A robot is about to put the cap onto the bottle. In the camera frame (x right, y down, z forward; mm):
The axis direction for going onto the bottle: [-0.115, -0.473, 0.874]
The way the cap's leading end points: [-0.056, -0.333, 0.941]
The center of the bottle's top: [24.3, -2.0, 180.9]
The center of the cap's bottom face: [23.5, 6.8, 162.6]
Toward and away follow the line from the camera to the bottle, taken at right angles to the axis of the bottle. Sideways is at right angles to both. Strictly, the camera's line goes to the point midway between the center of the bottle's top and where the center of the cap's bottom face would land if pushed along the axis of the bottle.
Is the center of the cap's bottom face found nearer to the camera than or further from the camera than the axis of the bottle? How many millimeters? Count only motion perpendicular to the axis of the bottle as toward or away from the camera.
2.2 mm nearer
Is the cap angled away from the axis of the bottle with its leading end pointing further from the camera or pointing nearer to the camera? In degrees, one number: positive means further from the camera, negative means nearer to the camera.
+9
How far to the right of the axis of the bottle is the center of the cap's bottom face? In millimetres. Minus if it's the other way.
-2.4
